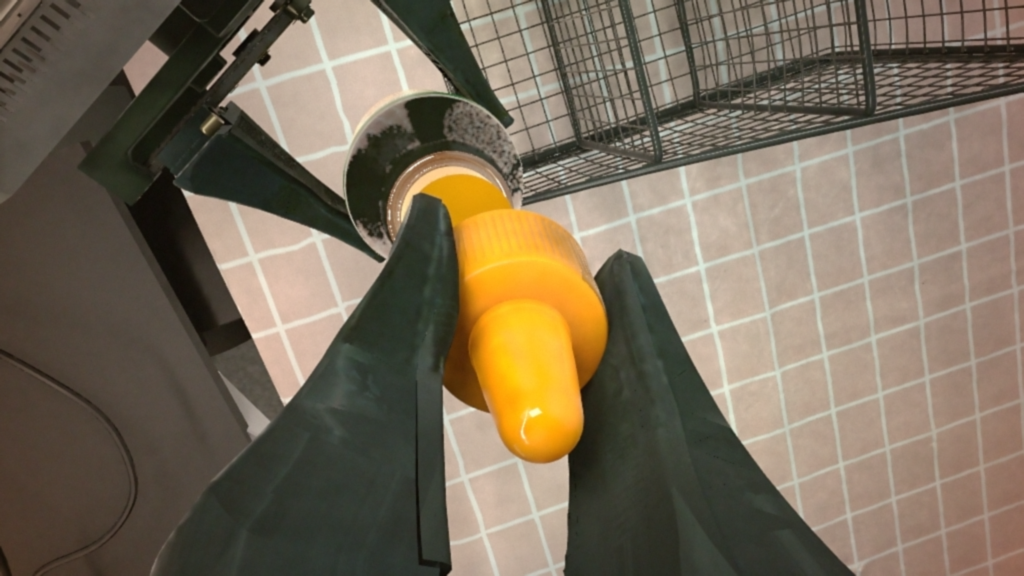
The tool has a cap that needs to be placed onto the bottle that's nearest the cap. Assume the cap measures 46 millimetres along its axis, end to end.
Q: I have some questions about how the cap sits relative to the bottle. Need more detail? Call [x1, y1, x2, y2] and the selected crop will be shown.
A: [300, 50, 690, 440]
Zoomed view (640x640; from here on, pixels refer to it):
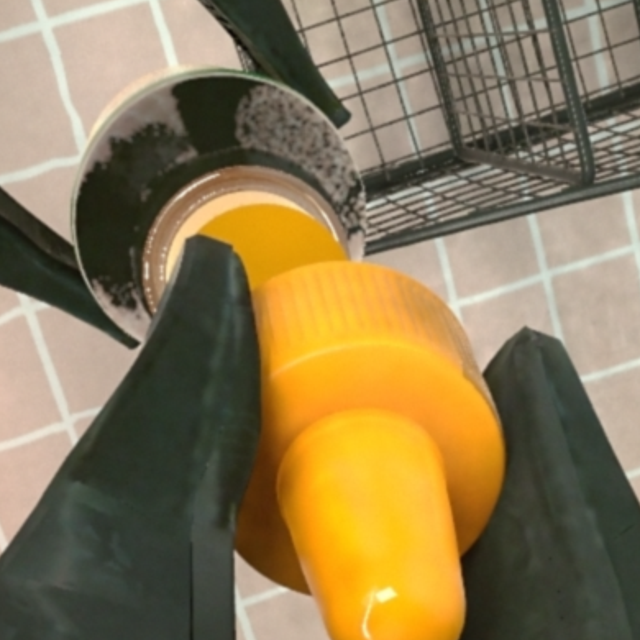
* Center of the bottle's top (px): [263, 296]
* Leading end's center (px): [336, 392]

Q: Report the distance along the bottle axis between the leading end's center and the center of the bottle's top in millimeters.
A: Can't tell exactly from nearly end-on: probably 29 to 47 mm. A look from the side would settle it.
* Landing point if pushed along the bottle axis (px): [295, 327]

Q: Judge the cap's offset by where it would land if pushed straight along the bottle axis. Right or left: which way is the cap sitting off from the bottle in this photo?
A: right

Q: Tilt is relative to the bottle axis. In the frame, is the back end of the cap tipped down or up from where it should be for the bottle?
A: down

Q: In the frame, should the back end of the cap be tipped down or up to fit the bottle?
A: up

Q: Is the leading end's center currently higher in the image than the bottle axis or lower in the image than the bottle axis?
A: Lower

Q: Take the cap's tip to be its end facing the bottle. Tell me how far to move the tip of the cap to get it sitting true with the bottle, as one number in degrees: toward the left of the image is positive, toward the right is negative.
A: 3°

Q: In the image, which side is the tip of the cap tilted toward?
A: Right
